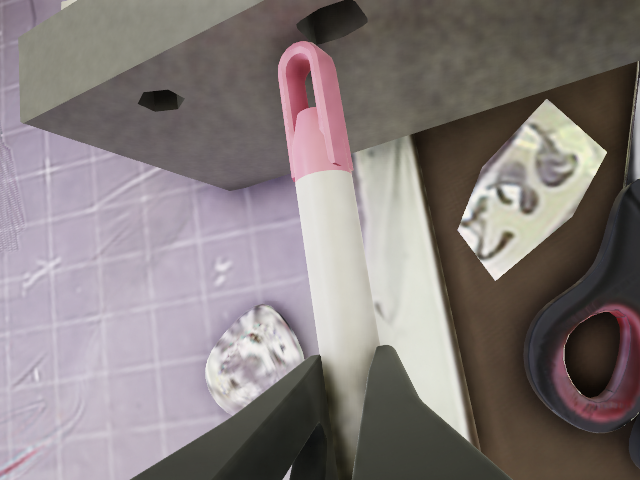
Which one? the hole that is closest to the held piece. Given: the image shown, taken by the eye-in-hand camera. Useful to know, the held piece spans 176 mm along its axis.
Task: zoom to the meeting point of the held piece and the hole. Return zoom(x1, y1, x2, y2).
zoom(150, 0, 440, 290)
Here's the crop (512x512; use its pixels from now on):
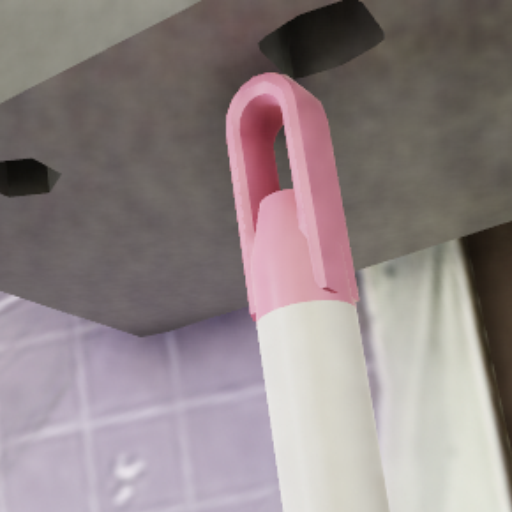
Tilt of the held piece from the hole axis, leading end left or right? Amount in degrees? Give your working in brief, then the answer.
Leading end at (270, 86)
50 mm back along its center line: (326, 448)
If it were straight, that would be at (326, 448)
The difference has a component of 0.5 px right
At about 8.11 px/mm, that's 0.5 / 8.11 = 0.1 mm
Its tail end leans asin(0.1 / 50) = 0° that way
So: 0 degrees
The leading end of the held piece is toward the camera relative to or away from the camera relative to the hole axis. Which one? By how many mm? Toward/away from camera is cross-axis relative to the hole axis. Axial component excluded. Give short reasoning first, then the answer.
Leading end at (270, 86), hole at (322, 41)
Gap along the axis ≈ 3.2 mm
Pushed straight in, it lands at (267, 64)
Its miss has a component of 13.4 px away from the camera
Scale that way ≈ 4.57 px/mm
Offset = 13.4 / 4.57 = 2.9 mm
So: away, 2.9 mm
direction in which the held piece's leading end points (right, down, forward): [-0.15, -0.97, 0.20]
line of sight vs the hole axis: 55 degrees
